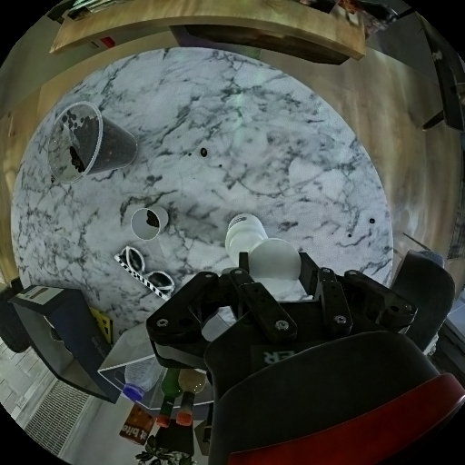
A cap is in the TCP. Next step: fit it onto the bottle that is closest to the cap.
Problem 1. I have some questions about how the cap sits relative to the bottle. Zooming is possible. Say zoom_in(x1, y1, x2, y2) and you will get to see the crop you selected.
zoom_in(190, 190, 320, 320)
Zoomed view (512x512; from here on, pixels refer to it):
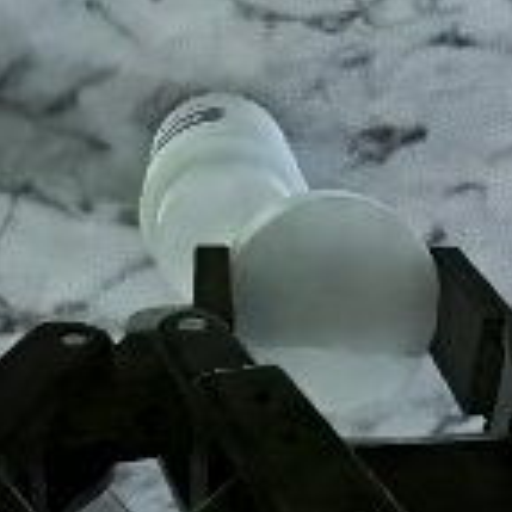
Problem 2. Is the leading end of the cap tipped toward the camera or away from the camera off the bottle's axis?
Away
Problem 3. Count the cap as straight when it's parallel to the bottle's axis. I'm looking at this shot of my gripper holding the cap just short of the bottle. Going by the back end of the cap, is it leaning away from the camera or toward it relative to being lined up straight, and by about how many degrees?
Toward the camera, 10°
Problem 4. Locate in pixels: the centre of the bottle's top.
(229, 244)
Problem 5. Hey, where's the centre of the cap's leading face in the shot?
(323, 293)
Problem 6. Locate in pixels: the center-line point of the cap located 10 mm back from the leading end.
(331, 305)
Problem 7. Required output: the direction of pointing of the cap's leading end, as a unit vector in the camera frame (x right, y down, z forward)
[0.03, -0.09, 1.00]
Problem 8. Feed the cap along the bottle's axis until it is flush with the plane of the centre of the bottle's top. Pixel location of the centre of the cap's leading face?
(298, 227)
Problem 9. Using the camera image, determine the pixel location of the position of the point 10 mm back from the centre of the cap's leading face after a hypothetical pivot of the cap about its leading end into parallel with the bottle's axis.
(330, 313)
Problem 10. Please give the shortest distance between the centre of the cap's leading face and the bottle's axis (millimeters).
19.7
